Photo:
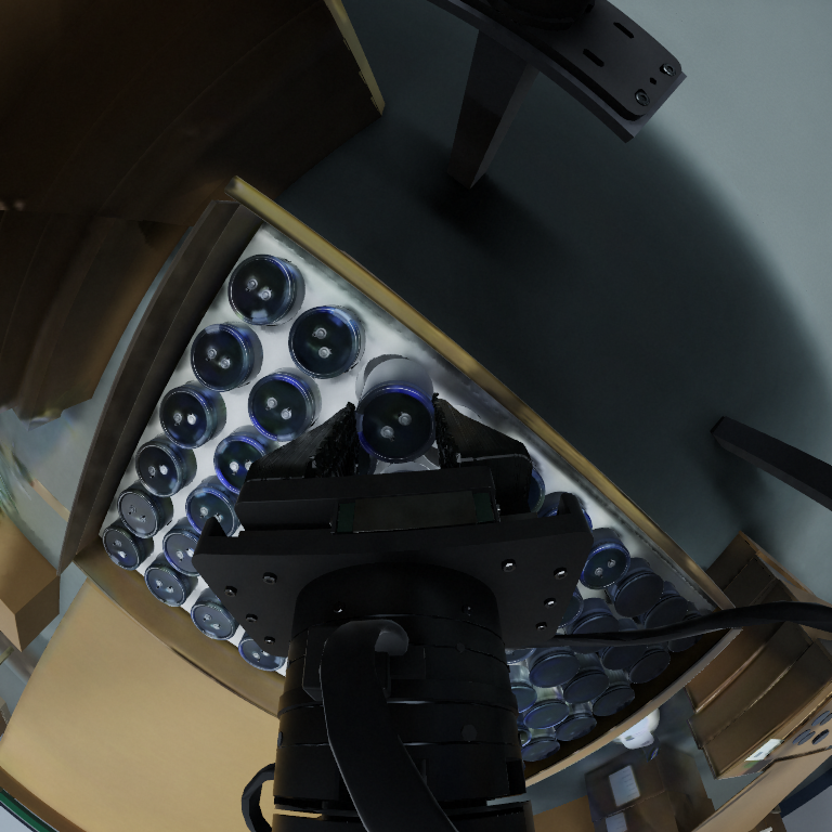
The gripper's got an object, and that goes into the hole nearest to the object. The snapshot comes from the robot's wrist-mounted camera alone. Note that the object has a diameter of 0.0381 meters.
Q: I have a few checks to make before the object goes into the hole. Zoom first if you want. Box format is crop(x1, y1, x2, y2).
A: crop(310, 310, 460, 460)
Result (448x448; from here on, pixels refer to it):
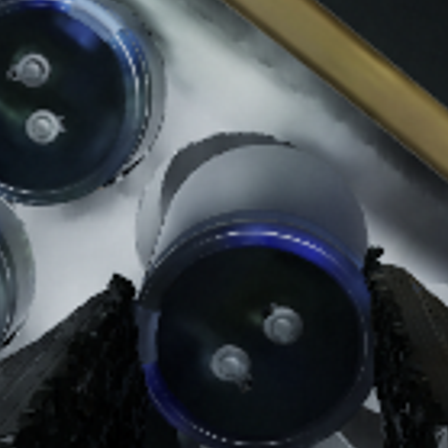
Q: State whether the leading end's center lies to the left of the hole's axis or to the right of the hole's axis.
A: Right
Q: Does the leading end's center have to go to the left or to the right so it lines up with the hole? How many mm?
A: 5.1 mm left
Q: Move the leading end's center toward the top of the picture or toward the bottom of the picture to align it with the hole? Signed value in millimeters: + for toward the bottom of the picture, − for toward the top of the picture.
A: -0.5
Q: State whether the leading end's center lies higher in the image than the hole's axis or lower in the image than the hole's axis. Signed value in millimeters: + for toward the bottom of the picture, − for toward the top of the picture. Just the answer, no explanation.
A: 0.5
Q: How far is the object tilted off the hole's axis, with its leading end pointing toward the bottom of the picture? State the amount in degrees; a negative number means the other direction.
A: -7
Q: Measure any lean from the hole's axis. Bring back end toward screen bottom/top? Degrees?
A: Toward screen top, 7°
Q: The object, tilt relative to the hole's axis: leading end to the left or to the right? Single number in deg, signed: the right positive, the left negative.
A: -1
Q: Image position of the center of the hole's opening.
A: [239, 235]
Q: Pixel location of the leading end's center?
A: [265, 242]
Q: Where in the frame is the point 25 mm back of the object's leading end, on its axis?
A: [261, 289]
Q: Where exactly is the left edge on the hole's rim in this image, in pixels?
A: [135, 236]
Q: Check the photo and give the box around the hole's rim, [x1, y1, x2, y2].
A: [136, 133, 341, 334]
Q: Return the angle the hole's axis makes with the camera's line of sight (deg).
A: 12
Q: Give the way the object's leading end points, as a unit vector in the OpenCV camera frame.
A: [-0.01, -0.37, 0.93]
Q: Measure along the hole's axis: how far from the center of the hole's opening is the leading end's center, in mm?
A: Can't tell exactly from nearly end-on: about 0 to 17 mm. A look from the side would settle it.
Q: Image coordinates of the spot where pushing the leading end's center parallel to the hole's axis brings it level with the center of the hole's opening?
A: [266, 238]
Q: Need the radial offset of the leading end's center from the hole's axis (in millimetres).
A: 5.1
